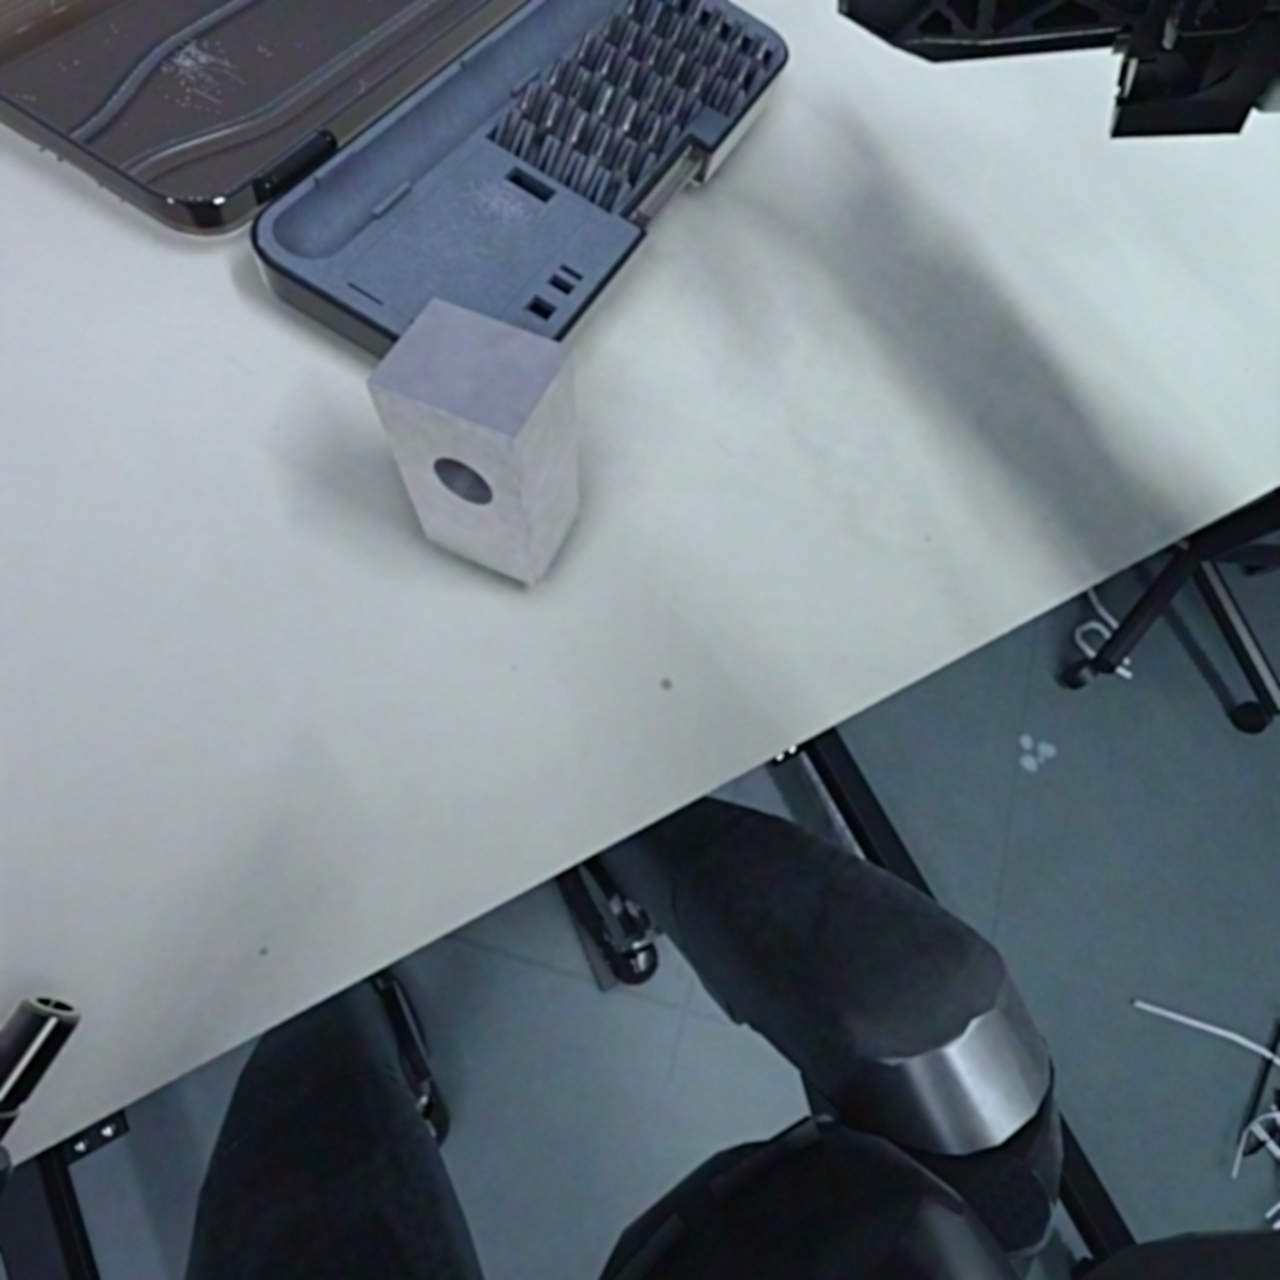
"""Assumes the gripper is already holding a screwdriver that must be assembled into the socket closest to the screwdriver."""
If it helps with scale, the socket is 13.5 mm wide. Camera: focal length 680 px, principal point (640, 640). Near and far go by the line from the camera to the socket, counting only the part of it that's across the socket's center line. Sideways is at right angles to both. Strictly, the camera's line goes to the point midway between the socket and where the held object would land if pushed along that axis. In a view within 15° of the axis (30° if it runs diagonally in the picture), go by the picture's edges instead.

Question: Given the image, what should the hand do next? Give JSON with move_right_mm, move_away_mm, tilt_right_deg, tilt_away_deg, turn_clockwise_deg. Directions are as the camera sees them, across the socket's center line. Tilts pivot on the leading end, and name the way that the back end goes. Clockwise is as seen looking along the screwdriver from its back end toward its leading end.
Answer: {"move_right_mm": 6.3, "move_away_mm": 6.4, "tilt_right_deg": 0, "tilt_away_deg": 2, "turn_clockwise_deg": 0}
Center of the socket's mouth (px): (463, 482)
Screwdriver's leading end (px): (55, 1004)
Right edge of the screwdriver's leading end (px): (86, 1014)
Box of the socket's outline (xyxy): [433, 457, 493, 504]
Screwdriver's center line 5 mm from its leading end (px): (26, 1046)
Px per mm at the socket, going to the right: 5.2
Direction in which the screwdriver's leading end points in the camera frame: [0.36, -0.82, 0.44]
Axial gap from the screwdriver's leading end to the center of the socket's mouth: 0.1018 m
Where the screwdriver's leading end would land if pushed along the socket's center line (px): (444, 449)
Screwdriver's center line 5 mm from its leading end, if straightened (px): (26, 1045)
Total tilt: 2°
